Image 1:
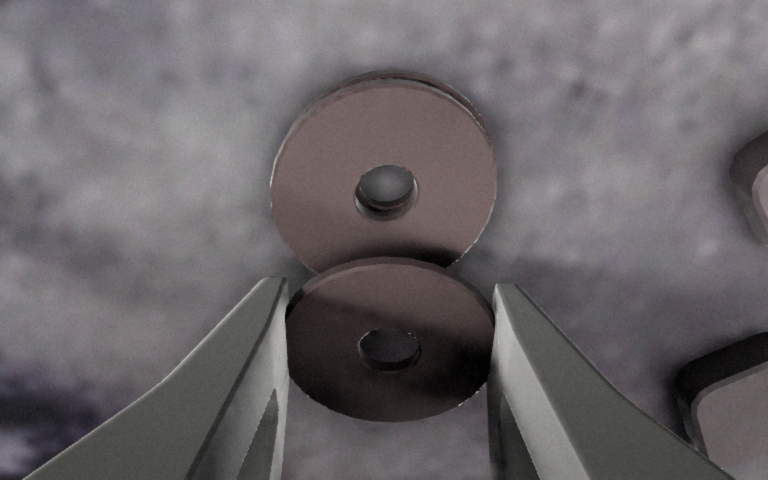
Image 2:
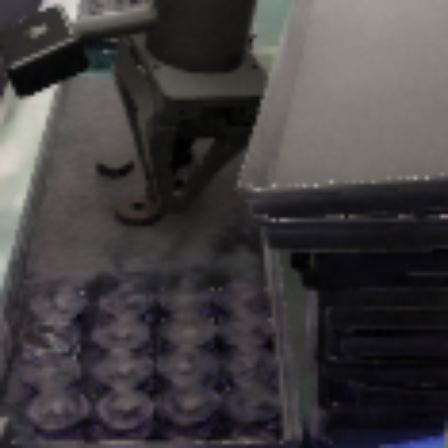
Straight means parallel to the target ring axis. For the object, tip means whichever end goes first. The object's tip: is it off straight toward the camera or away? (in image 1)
Toward, by 6°.
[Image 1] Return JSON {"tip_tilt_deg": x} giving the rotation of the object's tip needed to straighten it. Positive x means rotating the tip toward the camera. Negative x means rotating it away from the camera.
{"tip_tilt_deg": -6}
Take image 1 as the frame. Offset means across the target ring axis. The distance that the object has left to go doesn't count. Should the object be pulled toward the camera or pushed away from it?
pulled
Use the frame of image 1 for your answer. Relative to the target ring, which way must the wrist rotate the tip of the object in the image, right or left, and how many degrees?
Left, 11 degrees
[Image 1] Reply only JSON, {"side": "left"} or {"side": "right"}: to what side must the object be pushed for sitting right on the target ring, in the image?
{"side": "right"}
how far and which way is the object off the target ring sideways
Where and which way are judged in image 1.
5.1 mm left
